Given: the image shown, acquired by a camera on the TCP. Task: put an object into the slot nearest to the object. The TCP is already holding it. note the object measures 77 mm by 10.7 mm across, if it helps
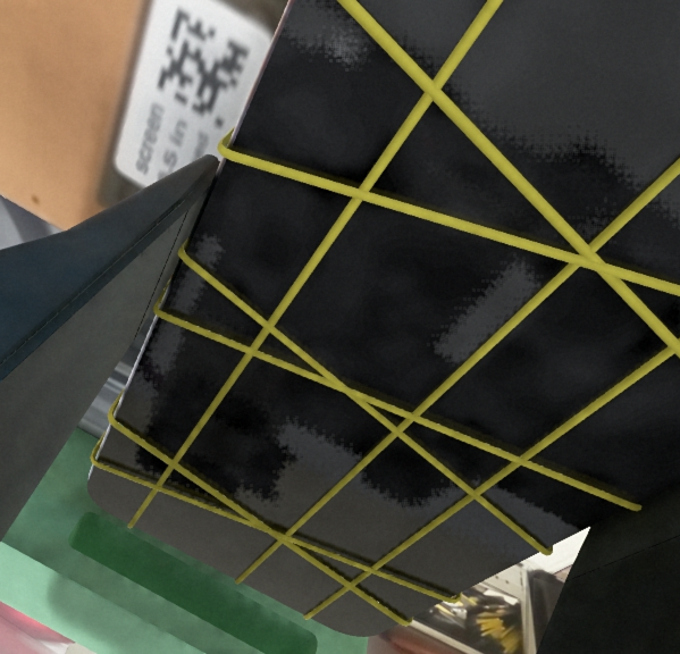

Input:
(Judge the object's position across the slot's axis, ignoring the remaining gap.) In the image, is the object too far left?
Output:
Yes
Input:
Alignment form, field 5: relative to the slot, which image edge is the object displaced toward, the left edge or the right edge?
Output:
Left edge
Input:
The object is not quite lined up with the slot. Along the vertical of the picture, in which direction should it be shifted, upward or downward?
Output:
Upward
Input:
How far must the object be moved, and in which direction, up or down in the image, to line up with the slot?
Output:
2.8 mm up
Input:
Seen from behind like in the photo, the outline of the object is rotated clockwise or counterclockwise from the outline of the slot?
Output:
counterclockwise
